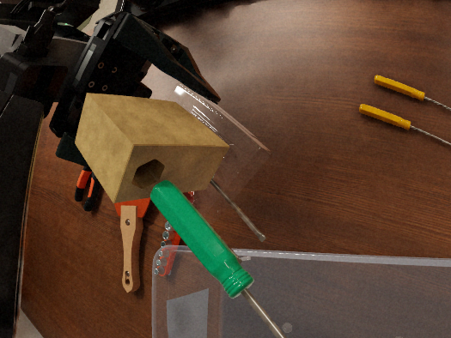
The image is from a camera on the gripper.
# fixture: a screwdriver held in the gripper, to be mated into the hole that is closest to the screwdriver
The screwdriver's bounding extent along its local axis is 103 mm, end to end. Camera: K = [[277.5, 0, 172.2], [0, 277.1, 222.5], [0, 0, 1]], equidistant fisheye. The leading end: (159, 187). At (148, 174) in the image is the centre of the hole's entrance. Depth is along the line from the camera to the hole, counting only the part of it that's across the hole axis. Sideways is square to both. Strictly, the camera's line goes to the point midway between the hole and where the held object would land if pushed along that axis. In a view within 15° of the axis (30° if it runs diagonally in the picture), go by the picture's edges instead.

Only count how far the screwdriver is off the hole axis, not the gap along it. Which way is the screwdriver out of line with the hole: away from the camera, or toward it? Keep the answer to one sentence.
It is out of line away from the camera.
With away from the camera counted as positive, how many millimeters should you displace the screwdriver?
-1.8 mm
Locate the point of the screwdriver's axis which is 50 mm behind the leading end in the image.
(239, 284)
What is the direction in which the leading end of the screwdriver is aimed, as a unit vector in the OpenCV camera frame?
[-0.56, -0.71, 0.44]
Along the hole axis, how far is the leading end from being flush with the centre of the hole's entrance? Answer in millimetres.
7.6 mm
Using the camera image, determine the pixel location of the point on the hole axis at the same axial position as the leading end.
(158, 185)
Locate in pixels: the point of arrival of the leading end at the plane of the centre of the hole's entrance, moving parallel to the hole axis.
(150, 176)
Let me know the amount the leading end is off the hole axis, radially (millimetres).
1.8 mm
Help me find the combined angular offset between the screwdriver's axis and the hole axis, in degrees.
1 deg
